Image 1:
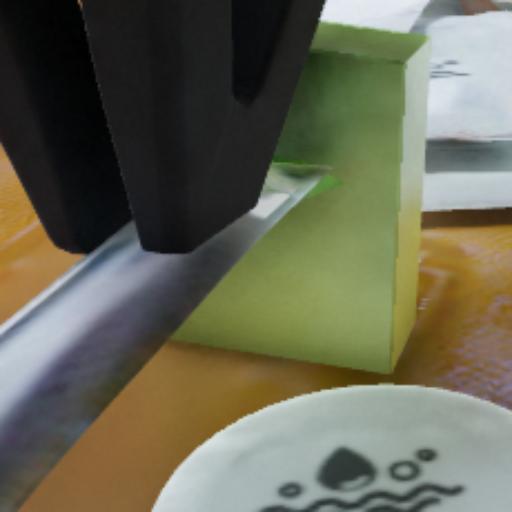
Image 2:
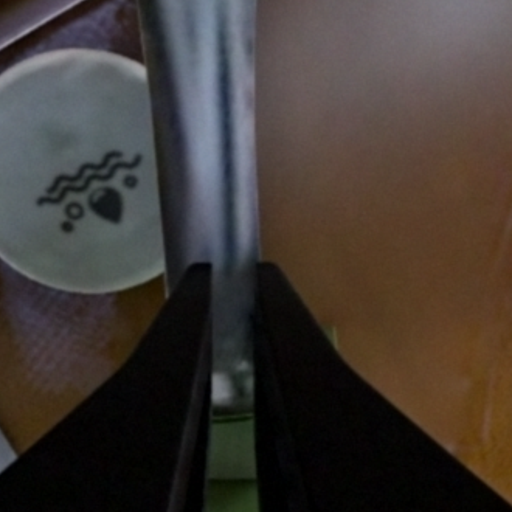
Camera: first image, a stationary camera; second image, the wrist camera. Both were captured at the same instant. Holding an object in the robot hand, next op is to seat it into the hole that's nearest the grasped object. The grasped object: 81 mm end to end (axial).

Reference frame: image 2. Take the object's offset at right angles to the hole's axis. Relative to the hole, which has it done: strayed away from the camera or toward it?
toward
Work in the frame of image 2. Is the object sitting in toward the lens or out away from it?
in
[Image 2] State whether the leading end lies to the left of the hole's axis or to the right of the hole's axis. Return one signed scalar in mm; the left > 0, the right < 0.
0
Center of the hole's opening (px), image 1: [270, 177]
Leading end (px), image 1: [265, 160]
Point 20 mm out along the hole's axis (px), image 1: [199, 246]
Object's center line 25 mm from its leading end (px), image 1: [169, 249]
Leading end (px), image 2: [223, 420]
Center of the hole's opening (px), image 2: [221, 413]
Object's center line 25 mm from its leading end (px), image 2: [215, 286]
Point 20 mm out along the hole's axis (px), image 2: [214, 309]
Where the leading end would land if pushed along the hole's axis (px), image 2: [223, 421]
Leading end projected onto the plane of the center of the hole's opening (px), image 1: [265, 160]
